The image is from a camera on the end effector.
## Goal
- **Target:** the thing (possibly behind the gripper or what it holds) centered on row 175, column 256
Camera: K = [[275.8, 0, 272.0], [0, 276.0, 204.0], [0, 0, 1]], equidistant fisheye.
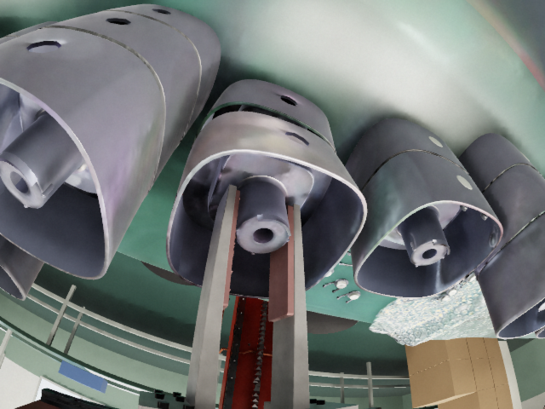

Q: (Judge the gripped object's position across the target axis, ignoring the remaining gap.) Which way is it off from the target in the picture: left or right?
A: Right
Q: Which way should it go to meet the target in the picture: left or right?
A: Left
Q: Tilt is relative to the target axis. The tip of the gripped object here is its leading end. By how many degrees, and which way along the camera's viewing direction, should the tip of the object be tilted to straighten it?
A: 6.3° toward the camera
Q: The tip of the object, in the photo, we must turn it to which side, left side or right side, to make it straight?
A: right
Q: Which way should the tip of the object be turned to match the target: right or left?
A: Right
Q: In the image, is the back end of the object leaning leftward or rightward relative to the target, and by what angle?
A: Rightward, 9.8°
